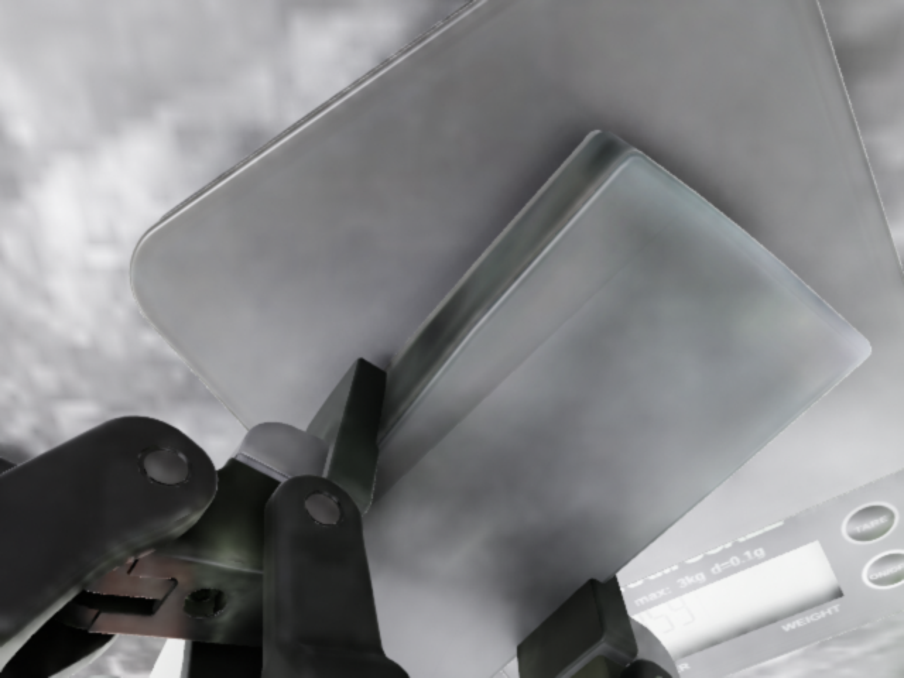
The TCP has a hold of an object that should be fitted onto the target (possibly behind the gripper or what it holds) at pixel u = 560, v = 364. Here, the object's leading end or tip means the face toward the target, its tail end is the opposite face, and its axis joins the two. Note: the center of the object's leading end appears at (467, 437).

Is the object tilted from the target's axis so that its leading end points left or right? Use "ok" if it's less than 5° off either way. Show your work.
Leading end at (467, 437)
30 mm back along its center line: (472, 541)
If it were straight, that would be at (472, 542)
The difference has a component of 0.8 px right
At about 6.03 px/mm, that's 0.8 / 6.03 = 0.1 mm
Its tail end leans asin(0.1 / 30) = 0° that way
So: ok
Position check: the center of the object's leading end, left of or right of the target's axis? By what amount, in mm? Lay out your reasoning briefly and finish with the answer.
Leading end at (467, 437), target at (560, 364)
Gap along the axis ≈ 1.4 mm
Pushed straight on, it lands at (467, 433)
Its miss has a component of 103.7 px left
Scale that way ≈ 4.9 px/mm
Offset = 103.7 / 4.9 = 21.2 mm
So: left, 21.2 mm
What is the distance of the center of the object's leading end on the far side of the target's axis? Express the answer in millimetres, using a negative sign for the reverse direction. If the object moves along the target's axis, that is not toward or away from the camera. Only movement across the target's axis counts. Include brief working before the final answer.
Leading end at (467, 437), target at (560, 364)
Gap along the axis ≈ 1.4 mm
Pushed straight on, it lands at (467, 433)
Its miss has a component of 52.8 px away from the camera
Scale that way ≈ 4.17 px/mm
Offset = 52.8 / 4.17 = 12.7 mm
So: 12.7
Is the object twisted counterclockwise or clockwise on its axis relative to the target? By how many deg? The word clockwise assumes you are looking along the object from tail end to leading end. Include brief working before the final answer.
Across its leading end, its midline runs from (372, 376) to (553, 491)
Matched to the target, that would run from (403, 350) to (522, 512)
So it's rolled about 21° counterclockwise
So: counterclockwise, 21°
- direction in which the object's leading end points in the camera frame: [-0.01, -0.43, 0.90]
